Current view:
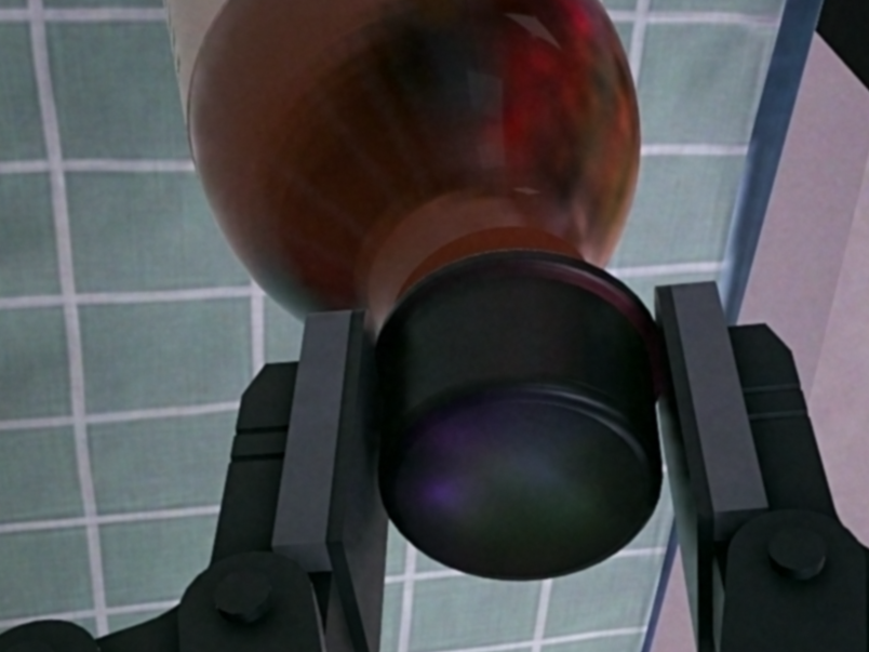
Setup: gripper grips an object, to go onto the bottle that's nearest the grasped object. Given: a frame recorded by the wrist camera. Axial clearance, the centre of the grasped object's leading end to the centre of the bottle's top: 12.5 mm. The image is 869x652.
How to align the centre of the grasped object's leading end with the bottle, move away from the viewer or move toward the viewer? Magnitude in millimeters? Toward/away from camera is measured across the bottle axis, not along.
2.2 mm away

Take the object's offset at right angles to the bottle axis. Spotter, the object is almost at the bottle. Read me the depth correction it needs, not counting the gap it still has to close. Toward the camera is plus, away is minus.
-2.2 mm

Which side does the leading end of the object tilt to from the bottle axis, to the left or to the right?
right

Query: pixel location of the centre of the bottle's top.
(494, 315)

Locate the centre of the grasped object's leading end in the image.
(519, 364)

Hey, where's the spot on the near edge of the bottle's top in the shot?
(461, 235)

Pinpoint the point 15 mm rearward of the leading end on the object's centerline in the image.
(520, 454)

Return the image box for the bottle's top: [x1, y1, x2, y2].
[389, 226, 596, 396]

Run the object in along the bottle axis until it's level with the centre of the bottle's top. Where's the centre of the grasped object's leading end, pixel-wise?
(493, 301)

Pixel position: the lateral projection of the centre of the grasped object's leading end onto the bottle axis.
(520, 379)

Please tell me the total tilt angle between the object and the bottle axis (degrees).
15
